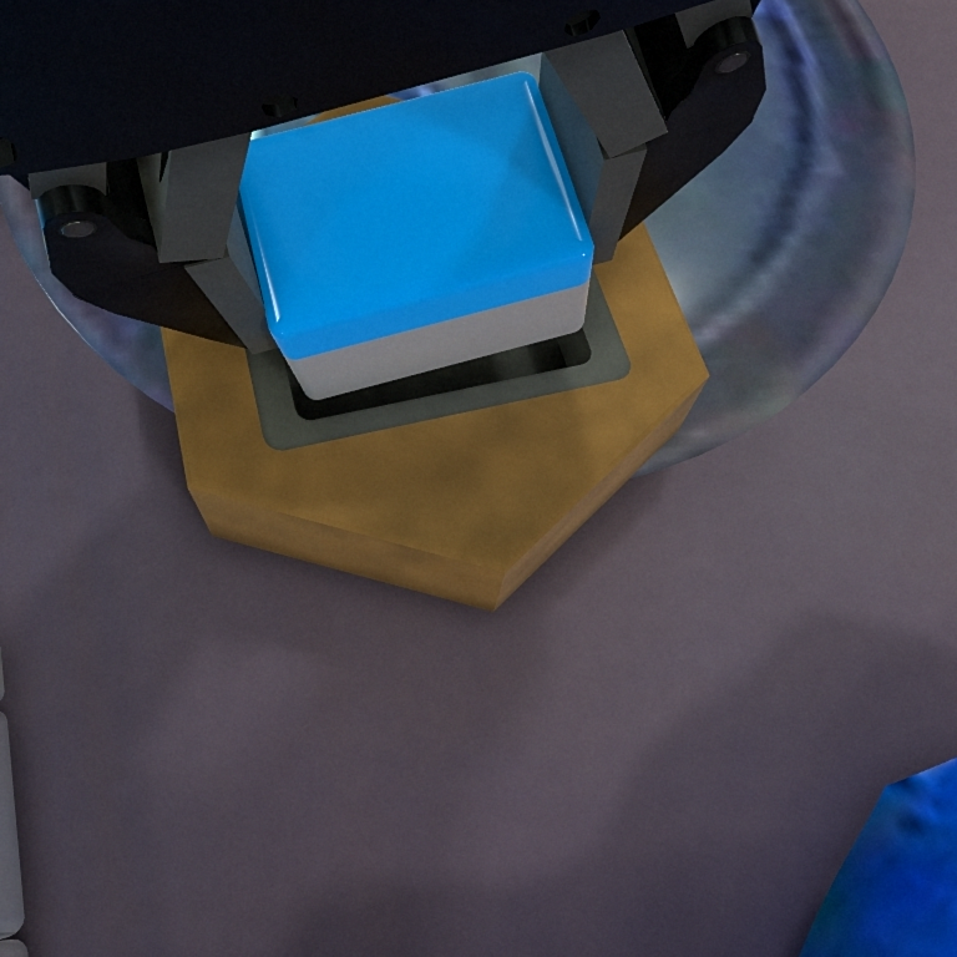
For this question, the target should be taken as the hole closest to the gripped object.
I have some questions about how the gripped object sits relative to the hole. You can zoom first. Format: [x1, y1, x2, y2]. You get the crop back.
[150, 60, 730, 640]
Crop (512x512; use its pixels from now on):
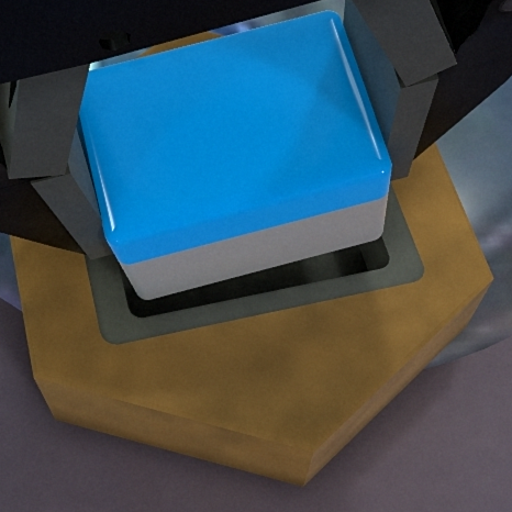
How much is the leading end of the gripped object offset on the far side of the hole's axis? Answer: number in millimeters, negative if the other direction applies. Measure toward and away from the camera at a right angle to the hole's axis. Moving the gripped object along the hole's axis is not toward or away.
0
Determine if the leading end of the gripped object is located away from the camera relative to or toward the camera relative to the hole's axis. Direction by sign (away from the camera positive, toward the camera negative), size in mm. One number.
0
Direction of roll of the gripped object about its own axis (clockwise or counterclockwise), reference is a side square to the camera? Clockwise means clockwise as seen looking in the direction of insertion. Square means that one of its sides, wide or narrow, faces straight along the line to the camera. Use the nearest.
counterclockwise
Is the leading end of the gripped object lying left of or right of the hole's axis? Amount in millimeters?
0 mm
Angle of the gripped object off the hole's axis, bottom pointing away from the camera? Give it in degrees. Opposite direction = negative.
+7
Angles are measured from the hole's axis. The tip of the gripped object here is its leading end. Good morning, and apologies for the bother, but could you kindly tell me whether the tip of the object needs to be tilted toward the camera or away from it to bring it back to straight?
Toward
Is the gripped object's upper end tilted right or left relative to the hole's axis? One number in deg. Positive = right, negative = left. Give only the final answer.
-7
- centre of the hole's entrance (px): [241, 211]
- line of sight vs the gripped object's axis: 30°
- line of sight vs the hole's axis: 35°
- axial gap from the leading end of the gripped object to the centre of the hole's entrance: 6 mm
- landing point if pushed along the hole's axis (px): [241, 210]
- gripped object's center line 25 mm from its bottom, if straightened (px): [244, 111]
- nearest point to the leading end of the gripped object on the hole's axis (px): [242, 196]
